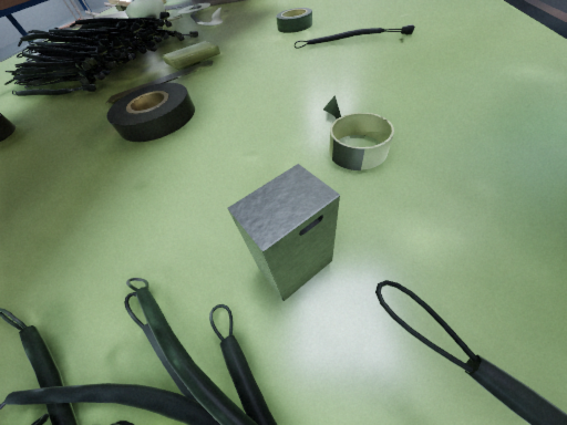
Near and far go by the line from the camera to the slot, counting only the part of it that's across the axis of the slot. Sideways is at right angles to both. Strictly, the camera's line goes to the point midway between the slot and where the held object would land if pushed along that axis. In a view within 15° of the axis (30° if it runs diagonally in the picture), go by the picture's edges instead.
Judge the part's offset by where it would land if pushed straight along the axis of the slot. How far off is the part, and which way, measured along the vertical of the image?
0.6 mm toward the top

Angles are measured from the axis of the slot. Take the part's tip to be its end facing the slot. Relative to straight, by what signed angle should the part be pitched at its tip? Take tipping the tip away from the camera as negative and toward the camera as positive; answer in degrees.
-9.0°

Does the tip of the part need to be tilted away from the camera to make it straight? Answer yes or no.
yes

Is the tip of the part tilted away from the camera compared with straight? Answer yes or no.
no

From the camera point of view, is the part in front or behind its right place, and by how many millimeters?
In front, 4.0 mm
